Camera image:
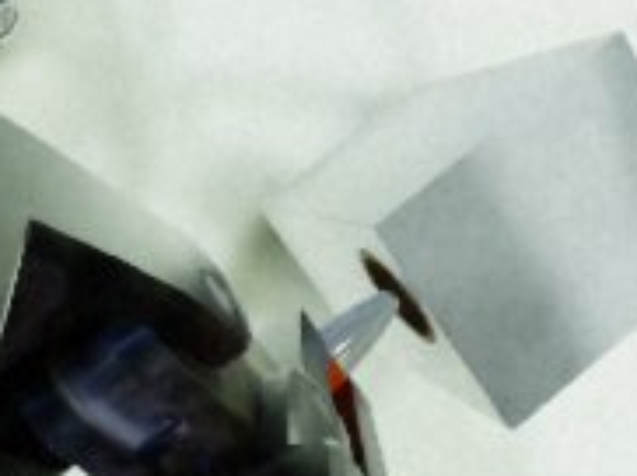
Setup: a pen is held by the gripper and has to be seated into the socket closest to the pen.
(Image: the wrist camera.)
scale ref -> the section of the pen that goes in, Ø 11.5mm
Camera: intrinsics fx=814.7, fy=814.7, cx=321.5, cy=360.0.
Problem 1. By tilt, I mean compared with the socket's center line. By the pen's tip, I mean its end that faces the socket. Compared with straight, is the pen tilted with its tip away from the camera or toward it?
It's tilted with its tip away from the camera.
